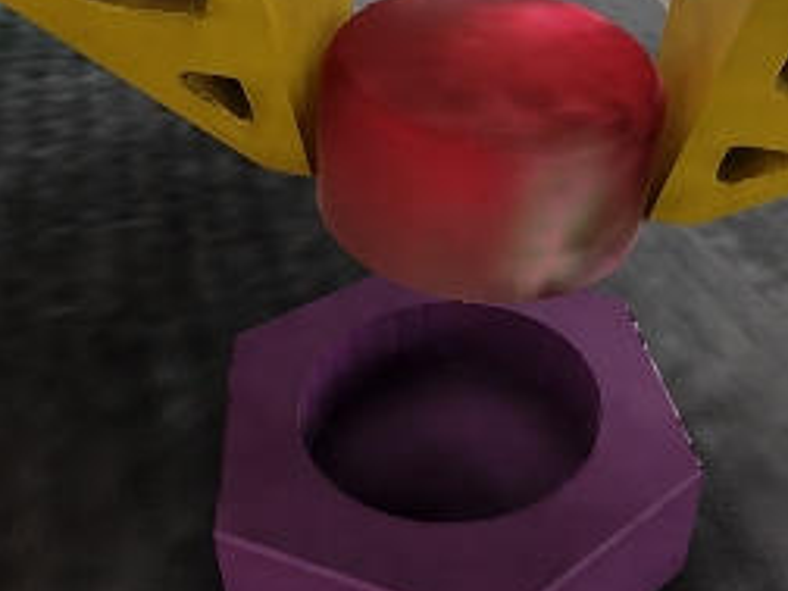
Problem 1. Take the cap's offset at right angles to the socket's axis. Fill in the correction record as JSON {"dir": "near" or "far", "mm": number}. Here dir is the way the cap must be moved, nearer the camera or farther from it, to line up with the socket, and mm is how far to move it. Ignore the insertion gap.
{"dir": "near", "mm": 2.6}
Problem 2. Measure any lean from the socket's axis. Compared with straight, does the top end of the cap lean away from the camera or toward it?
toward
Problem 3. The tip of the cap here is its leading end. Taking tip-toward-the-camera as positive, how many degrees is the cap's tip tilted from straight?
-3 degrees
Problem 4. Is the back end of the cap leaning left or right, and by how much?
Right, 5°
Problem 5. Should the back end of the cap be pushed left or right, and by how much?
Left, 5°
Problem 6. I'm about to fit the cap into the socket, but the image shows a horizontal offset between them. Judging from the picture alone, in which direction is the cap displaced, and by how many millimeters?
Right, 2.7 mm.
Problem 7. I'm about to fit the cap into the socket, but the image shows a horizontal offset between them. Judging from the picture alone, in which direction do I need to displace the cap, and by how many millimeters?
Left, 2.7 mm.
